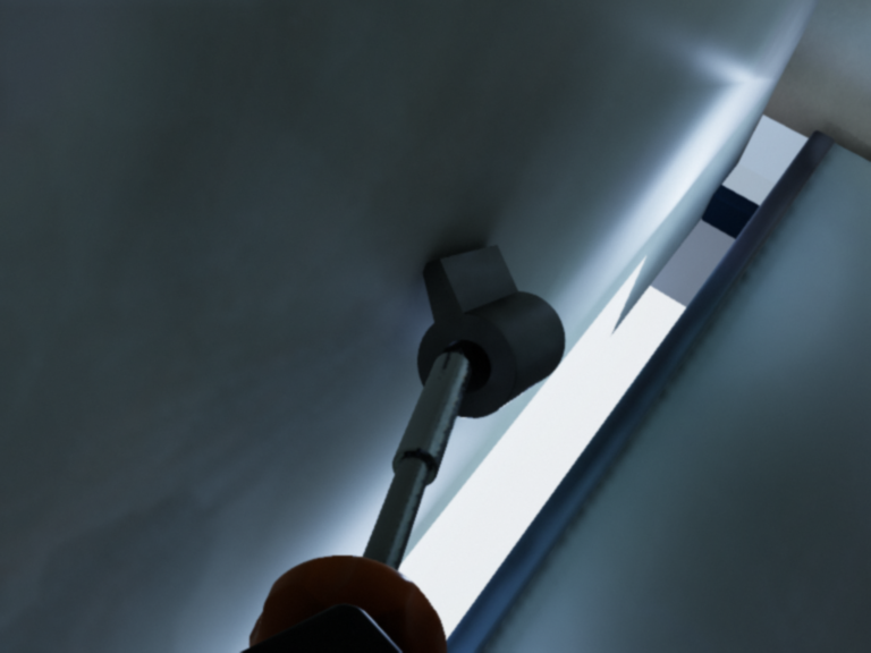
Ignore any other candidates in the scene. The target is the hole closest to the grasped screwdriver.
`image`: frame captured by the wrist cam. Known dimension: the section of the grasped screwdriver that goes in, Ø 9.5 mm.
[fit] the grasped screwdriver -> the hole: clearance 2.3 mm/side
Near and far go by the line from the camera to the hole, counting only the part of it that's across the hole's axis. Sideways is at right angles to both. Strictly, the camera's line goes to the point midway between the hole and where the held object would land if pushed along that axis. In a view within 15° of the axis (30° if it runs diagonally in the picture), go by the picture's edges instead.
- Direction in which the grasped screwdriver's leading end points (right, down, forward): [0.17, -0.39, 0.90]
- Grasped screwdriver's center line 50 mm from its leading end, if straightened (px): (364, 395)
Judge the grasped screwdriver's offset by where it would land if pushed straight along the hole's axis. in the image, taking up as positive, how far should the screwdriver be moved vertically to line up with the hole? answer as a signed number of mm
-4 mm
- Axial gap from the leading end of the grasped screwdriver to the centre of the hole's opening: 3 mm
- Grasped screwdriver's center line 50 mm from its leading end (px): (423, 450)
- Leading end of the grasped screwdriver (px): (460, 350)
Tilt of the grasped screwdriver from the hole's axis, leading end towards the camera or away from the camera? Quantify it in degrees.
Away, 7 deg
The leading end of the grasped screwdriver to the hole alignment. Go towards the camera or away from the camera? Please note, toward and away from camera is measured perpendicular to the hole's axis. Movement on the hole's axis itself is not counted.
Away
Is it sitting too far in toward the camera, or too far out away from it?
Too far in toward the camera
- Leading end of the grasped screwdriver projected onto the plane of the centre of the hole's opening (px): (465, 347)
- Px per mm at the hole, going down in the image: 3.9
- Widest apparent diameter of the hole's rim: 55 px
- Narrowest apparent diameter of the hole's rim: 49 px
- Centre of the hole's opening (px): (465, 366)
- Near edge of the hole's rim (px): (487, 355)
